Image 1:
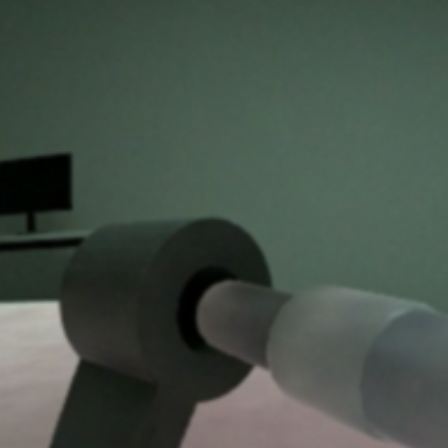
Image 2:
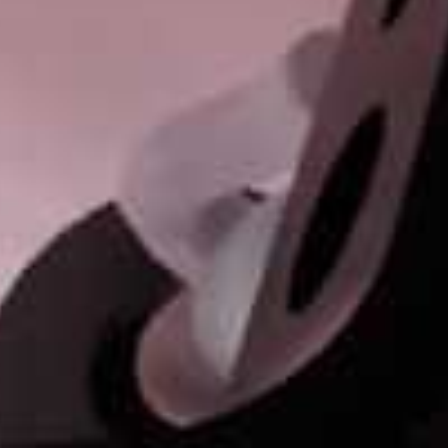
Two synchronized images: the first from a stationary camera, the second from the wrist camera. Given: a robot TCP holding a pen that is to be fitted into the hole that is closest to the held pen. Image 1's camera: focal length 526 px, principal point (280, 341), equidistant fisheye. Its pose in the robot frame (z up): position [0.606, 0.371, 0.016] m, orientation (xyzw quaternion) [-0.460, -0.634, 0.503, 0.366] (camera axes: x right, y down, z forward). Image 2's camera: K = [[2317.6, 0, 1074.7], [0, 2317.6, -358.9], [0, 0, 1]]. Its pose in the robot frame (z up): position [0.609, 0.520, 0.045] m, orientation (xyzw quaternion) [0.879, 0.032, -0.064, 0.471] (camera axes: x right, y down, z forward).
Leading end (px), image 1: (222, 313)
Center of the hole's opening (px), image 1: (213, 311)
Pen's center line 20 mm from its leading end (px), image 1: (309, 341)
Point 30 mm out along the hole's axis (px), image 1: (379, 337)
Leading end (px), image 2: (202, 363)
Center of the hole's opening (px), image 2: (187, 367)
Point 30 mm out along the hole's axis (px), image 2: (210, 272)
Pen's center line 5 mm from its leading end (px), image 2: (220, 350)
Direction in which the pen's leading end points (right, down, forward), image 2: [-0.55, 0.43, 0.72]
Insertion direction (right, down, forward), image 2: [-0.36, 0.47, 0.80]
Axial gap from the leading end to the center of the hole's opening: 3.3 mm
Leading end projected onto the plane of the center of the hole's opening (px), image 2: (199, 372)
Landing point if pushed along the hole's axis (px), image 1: (208, 311)
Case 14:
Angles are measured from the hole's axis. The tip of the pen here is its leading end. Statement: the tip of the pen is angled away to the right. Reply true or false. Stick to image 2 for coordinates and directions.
false
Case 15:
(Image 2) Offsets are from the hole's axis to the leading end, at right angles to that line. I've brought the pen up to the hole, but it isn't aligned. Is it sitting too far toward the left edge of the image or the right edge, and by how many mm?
The right edge, 1.0 mm
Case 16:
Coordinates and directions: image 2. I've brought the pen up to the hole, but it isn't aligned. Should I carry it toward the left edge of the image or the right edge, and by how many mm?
The left edge, 1.0 mm
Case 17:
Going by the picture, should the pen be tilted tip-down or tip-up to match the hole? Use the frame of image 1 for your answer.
tip-down
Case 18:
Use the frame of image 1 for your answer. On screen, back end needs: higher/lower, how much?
Higher, 5.3°
